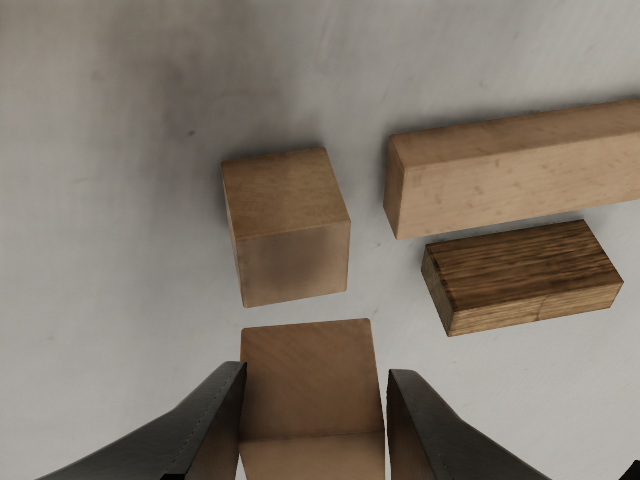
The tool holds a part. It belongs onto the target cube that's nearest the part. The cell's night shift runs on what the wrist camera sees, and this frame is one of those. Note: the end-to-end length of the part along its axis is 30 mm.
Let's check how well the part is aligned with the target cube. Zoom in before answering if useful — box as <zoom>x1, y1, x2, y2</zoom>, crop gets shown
<zoom>170, 90, 560, 480</zoom>
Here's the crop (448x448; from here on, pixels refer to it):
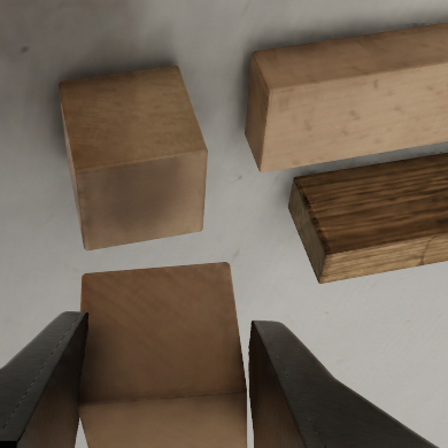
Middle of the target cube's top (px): [143, 204]
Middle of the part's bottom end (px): [160, 311]
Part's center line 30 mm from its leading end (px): [167, 441]
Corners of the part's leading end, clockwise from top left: [81, 271], [229, 259], [232, 347], [99, 357]
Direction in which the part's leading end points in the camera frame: [-0.05, -0.67, 0.74]
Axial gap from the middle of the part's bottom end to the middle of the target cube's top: 28 mm
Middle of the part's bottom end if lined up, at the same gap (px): [169, 305]
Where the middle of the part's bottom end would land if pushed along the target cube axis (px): [136, 210]

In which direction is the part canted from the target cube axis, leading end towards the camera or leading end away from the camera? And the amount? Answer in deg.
Away, 7 deg

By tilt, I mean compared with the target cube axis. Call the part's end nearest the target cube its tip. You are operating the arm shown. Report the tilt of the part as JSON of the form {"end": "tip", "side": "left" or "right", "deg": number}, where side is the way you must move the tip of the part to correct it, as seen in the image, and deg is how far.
{"end": "tip", "side": "left", "deg": 9}

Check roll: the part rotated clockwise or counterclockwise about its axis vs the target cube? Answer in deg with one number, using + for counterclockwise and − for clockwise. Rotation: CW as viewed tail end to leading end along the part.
4

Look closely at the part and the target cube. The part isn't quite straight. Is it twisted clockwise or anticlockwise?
anticlockwise

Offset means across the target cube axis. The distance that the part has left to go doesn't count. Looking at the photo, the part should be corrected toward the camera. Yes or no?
Yes

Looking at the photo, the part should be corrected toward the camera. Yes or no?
Yes
